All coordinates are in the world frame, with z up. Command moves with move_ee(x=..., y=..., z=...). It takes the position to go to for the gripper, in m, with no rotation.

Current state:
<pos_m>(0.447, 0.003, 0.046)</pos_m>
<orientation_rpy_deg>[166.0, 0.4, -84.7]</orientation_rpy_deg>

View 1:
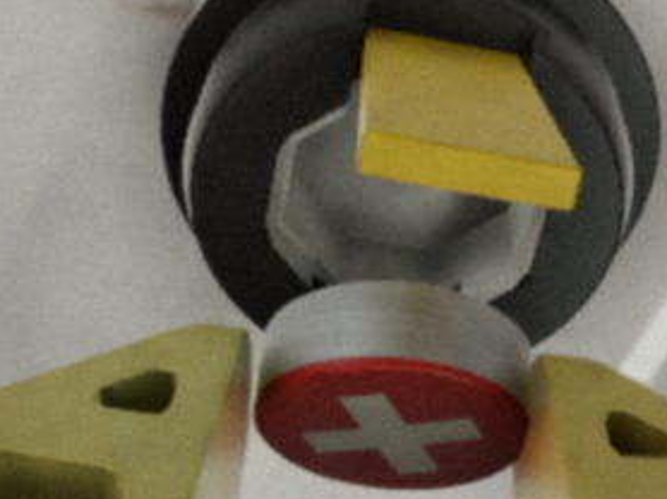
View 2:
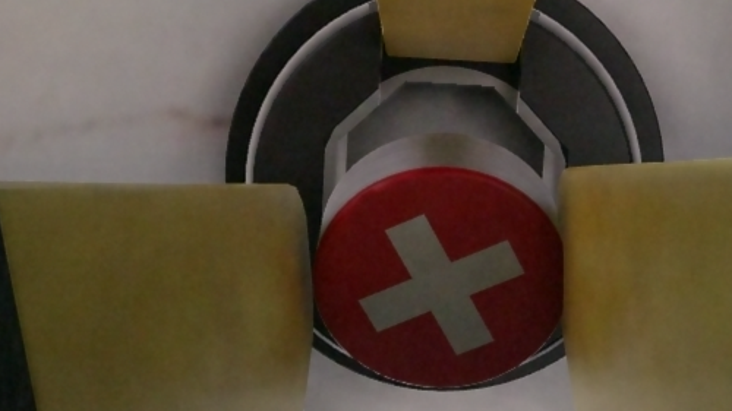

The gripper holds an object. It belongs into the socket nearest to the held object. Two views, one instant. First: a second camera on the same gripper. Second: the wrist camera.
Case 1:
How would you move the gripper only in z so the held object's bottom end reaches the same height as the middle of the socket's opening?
move_ee(x=0.447, y=0.003, z=0.028)
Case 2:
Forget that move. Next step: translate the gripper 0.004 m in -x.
move_ee(x=0.443, y=0.003, z=0.046)
